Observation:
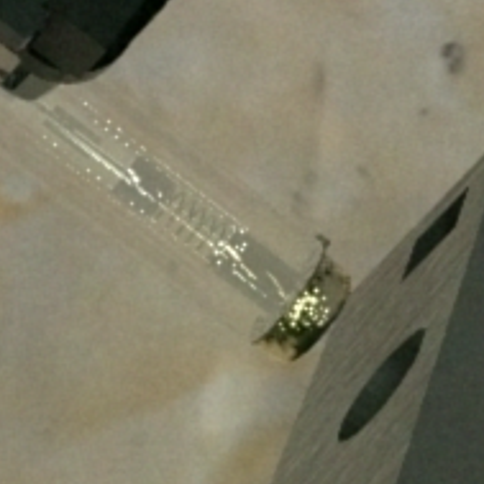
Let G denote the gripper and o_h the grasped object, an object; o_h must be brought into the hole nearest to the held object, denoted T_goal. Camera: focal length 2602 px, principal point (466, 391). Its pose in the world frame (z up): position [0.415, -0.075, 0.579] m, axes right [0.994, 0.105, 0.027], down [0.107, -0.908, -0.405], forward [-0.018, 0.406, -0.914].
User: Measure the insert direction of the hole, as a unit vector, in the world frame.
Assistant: [0.83, -0.36, -0.43]
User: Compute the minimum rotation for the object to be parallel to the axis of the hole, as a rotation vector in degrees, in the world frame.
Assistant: [0, -1, 0]
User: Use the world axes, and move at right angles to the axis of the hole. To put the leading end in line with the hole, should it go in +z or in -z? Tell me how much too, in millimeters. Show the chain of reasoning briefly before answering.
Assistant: Move down in the image ≈ 1.4 mm, along [-0.52, -0.79, -0.33]
Move away from the camera ≈ 0.8 mm, along [-0.23, 0.49, -0.84]
z: 1.4 × -0.33 + 0.8 × -0.84 = -1.1 mm
Answer: -z, 1.1 mm
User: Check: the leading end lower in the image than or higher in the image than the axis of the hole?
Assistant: Higher
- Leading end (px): (325, 325)
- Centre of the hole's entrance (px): (382, 384)
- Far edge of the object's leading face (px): (317, 319)
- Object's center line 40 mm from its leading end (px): (40, 107)
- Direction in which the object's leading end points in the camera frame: [0.77, 0.59, 0.25]
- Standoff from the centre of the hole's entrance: 9.6 mm
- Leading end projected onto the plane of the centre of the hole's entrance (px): (390, 375)
